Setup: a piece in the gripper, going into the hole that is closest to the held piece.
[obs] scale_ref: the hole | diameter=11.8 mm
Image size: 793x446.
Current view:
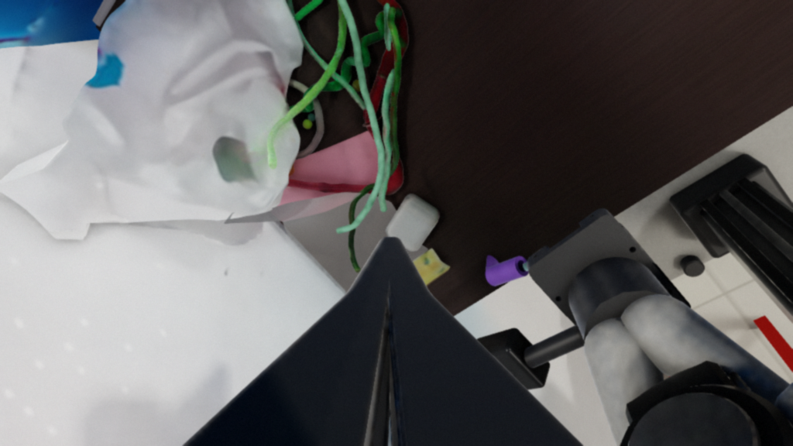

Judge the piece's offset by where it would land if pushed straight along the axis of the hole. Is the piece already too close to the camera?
Yes
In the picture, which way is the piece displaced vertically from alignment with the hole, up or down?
Down
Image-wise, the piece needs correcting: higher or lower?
Higher
